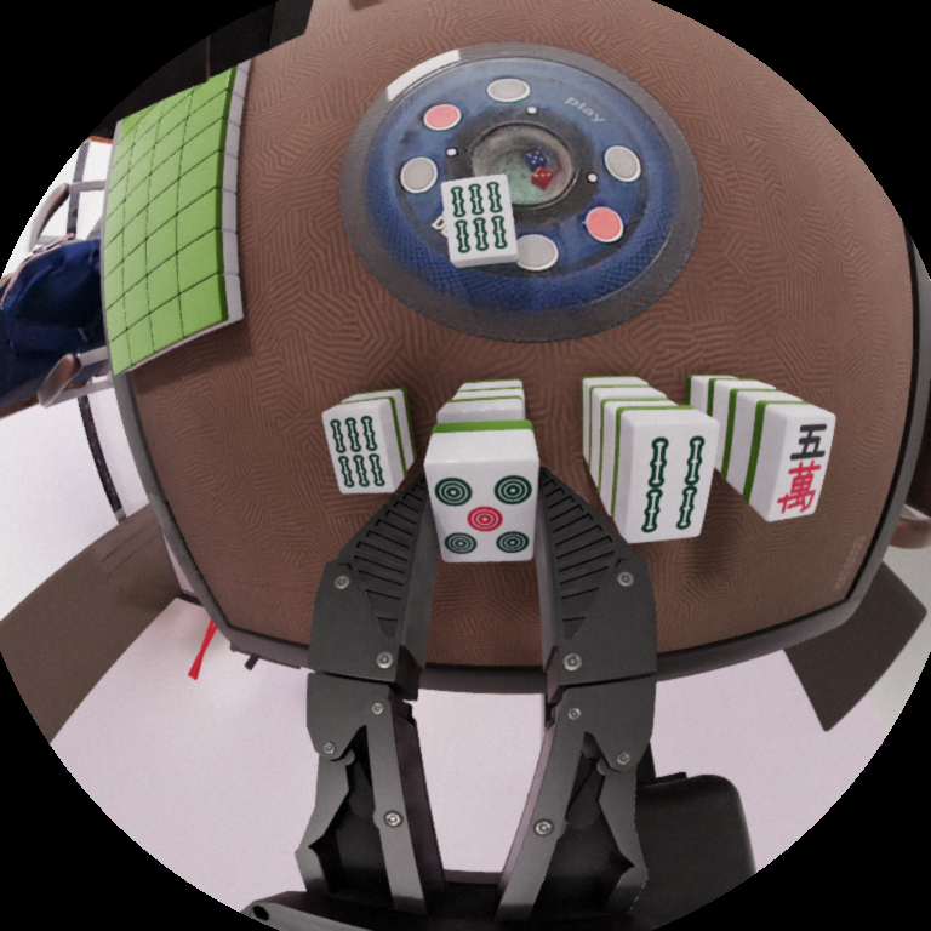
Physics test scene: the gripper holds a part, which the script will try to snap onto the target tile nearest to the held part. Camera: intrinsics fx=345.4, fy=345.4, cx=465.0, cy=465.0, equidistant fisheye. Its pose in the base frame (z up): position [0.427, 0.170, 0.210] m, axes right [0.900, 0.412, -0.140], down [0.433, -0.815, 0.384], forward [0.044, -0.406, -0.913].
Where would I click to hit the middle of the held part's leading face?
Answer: (485, 474)
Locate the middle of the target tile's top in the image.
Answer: (483, 466)
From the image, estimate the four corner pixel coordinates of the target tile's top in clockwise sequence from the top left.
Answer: (434, 411), (523, 406), (527, 515), (449, 517)
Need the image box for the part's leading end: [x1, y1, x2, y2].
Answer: [432, 417, 531, 519]
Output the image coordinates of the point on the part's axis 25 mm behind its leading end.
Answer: (484, 519)
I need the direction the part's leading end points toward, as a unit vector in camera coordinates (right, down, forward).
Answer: [0.06, -0.59, 0.81]
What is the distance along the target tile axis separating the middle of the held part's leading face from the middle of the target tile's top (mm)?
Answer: 9.0 mm
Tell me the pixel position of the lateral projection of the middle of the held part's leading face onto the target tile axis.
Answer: (481, 474)
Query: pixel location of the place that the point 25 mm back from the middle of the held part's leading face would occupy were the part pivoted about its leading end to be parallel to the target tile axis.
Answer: (479, 505)
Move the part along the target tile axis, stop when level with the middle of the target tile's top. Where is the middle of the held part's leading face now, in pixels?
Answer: (487, 465)
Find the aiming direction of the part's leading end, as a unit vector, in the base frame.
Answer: [-0.17, 0.18, -0.97]
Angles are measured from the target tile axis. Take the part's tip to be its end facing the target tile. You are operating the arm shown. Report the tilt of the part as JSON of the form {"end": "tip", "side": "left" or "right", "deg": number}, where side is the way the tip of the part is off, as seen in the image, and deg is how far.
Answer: {"end": "tip", "side": "left", "deg": 6.8}
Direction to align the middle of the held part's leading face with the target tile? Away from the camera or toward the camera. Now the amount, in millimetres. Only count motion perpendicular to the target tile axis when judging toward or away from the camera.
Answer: Away, 0.5 mm
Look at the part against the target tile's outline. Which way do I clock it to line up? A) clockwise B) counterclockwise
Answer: B
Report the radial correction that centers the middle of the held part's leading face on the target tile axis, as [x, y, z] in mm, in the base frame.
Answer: [-1.4, -0.9, 0.0]
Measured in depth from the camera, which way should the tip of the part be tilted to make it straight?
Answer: Away from the camera
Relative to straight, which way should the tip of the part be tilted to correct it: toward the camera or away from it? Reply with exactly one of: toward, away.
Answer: away
